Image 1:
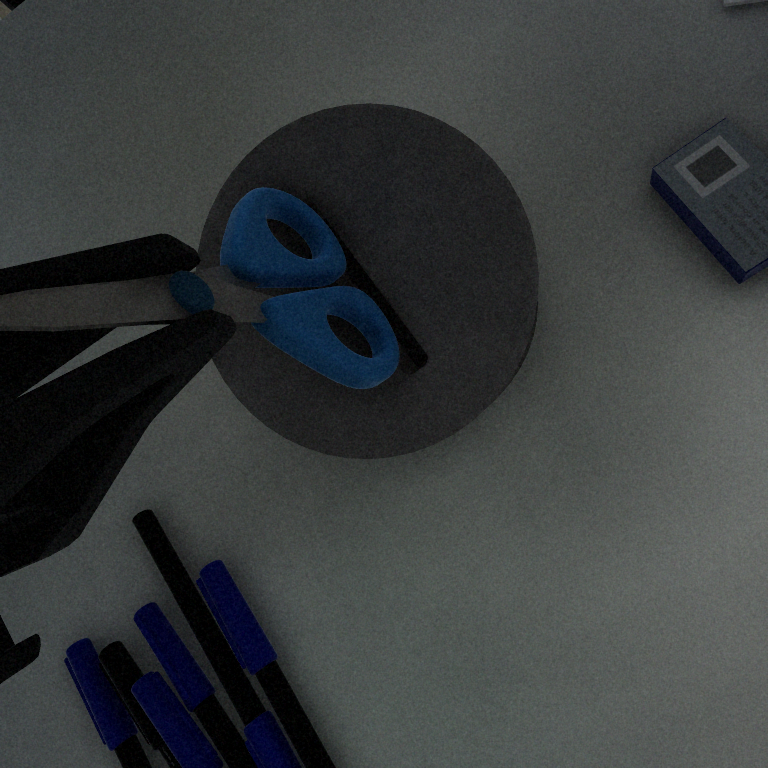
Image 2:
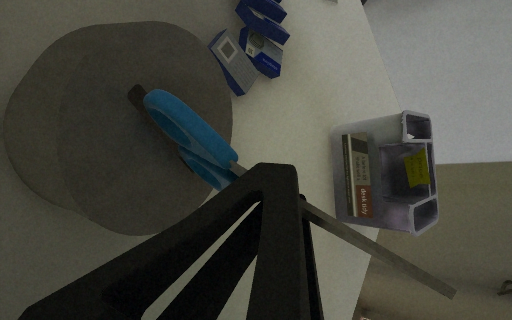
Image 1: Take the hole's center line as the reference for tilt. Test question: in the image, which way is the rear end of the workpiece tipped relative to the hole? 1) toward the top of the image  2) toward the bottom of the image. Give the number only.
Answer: 2
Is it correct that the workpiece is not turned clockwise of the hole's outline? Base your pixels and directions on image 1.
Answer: No
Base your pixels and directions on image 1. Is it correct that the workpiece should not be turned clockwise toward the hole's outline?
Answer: Yes
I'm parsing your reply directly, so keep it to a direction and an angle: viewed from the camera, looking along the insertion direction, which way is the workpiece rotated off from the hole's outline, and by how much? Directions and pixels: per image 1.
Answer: clockwise 3.8°
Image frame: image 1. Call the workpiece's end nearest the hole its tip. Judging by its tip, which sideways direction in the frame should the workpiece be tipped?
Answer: Left
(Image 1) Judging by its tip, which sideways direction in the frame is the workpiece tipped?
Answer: Right
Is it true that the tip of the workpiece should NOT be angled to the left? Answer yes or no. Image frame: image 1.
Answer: no
